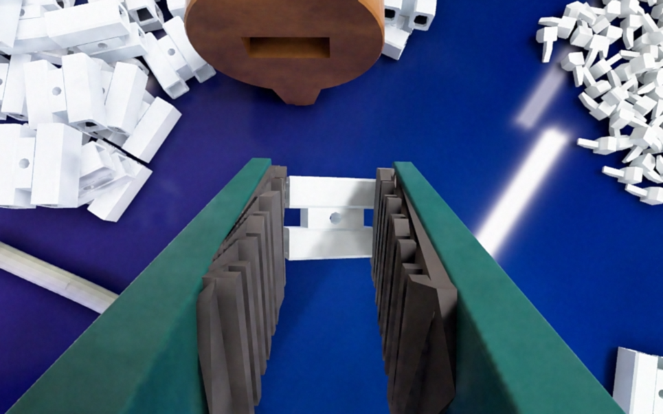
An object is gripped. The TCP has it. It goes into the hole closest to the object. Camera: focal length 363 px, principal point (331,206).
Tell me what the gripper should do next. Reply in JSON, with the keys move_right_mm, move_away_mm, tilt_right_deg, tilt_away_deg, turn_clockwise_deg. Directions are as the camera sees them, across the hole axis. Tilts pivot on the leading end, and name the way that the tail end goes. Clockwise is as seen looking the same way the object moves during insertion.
{"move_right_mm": -10.7, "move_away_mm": 6.1, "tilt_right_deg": 0, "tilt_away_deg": -8, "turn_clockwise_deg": -18}
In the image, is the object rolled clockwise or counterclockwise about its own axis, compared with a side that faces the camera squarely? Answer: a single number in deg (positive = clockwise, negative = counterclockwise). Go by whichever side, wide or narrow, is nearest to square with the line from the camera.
18
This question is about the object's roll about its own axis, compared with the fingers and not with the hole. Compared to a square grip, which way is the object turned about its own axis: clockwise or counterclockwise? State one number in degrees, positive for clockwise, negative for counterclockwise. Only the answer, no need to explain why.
18
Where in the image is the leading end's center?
(330,178)
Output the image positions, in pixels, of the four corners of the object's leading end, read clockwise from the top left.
(283,178), (290,175), (378,179), (365,181)
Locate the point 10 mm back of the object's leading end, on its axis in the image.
(330,223)
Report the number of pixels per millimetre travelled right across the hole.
4.0
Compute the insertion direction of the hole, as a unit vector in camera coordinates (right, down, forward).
[0.00, -0.99, 0.14]
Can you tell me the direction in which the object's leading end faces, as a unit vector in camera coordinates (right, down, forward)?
[0.01, -1.00, 0.00]
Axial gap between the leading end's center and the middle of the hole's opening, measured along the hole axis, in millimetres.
34.7 mm
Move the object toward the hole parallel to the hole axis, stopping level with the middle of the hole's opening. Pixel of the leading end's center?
(331,35)
